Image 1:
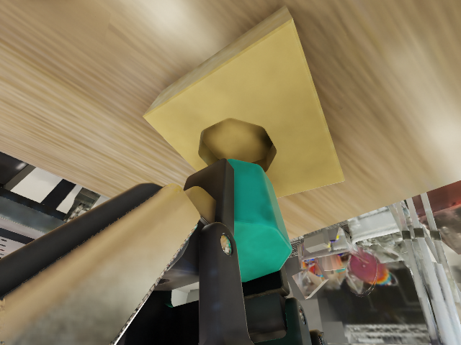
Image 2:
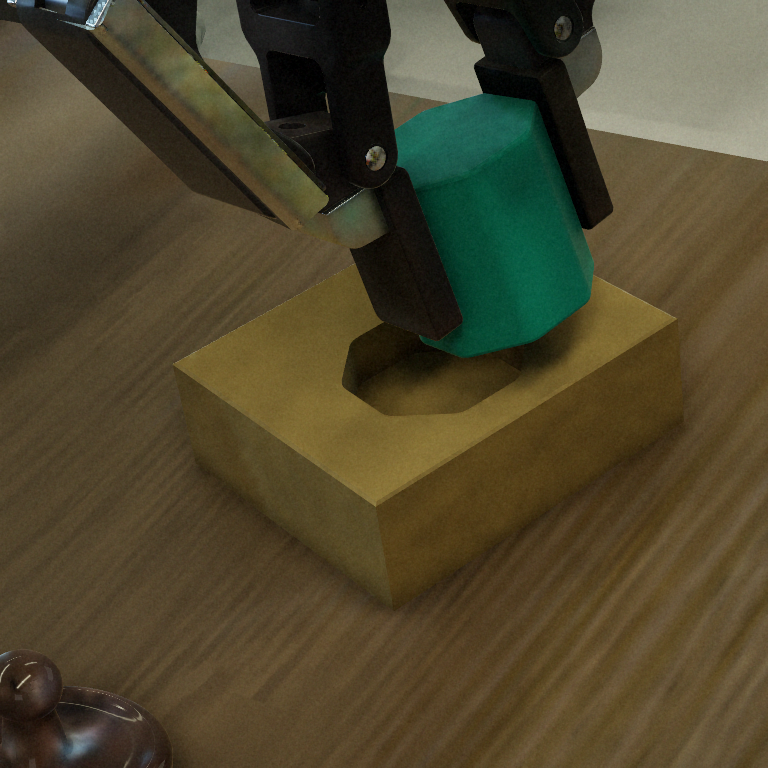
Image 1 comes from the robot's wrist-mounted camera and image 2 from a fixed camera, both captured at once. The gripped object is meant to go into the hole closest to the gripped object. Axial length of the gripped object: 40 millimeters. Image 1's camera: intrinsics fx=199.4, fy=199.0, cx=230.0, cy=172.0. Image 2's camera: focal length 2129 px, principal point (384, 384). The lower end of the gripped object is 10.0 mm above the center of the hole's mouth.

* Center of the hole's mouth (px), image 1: (236, 153)
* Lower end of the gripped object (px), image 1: (235, 189)
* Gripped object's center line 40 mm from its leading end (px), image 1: (238, 257)
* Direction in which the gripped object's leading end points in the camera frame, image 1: [-0.01, -0.57, 0.82]
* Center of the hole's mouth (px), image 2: (433, 358)
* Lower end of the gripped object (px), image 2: (508, 303)
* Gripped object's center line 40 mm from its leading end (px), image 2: (446, 139)
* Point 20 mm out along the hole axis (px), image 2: (422, 281)
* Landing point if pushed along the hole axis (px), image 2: (513, 342)
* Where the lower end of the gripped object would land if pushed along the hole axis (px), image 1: (237, 175)
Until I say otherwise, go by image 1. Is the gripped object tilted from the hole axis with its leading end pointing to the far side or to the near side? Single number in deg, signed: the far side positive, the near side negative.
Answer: +12
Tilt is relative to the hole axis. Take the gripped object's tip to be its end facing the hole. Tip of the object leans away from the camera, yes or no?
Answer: Yes
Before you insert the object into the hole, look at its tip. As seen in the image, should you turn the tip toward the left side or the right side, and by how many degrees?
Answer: The right side, 6 degrees
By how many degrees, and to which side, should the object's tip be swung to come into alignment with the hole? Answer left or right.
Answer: 6 degrees, right
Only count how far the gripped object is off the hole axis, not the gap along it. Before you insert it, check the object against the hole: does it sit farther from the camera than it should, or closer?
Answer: Farther
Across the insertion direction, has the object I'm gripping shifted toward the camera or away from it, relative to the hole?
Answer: It has shifted away from the camera.
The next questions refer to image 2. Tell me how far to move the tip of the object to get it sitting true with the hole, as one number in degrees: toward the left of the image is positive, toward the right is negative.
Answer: 12°
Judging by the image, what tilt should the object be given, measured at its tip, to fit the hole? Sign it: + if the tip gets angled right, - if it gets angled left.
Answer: -12°
